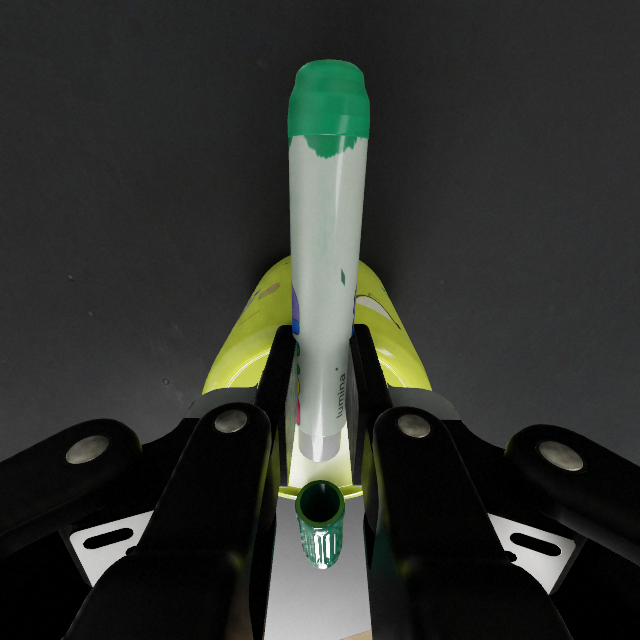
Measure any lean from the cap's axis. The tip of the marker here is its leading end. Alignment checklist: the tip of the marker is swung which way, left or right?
left

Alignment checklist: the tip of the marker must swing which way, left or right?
right

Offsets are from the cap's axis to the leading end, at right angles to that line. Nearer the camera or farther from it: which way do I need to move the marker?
Farther from it.
